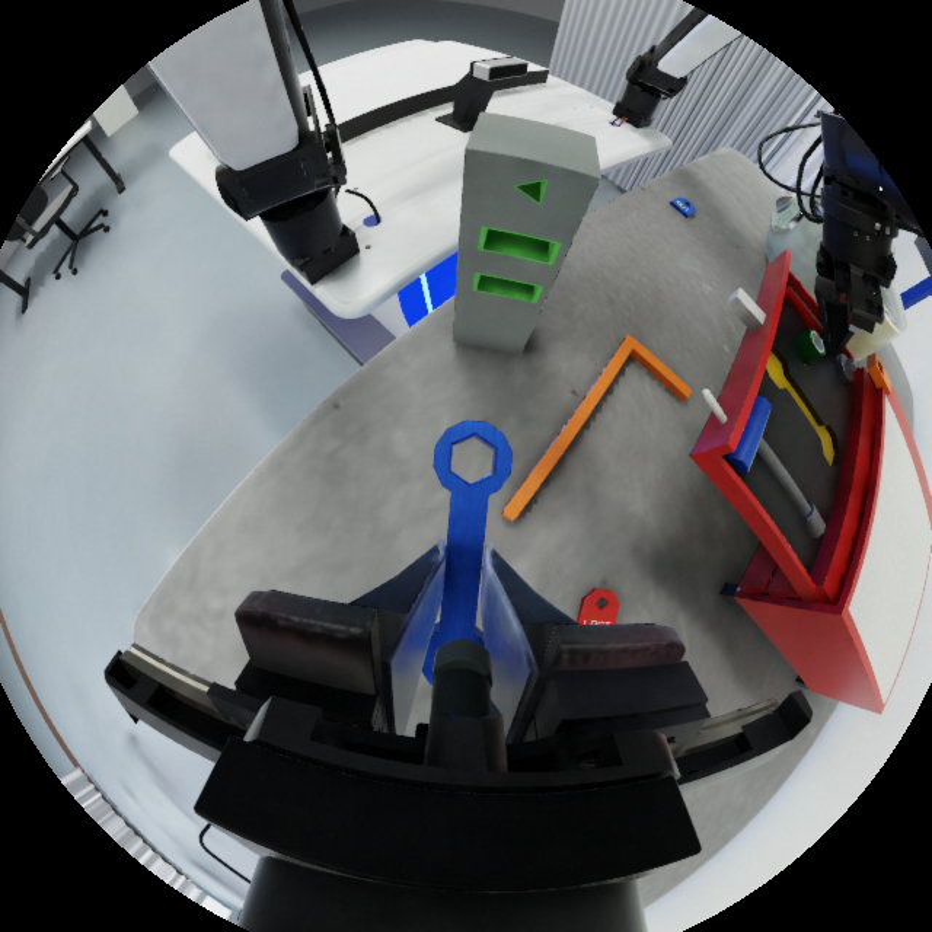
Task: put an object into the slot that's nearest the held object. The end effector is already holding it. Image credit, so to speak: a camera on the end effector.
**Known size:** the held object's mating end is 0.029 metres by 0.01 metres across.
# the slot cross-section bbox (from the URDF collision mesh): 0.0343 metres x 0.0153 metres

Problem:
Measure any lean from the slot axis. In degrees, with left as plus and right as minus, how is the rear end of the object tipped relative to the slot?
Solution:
-4.4°

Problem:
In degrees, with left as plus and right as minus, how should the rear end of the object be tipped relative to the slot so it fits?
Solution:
+4.4°

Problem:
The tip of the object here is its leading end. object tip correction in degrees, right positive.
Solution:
4.4

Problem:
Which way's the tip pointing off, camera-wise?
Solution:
Toward the camera.

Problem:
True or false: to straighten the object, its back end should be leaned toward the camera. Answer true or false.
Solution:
true

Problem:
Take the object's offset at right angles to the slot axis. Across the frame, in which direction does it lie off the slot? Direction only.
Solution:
left
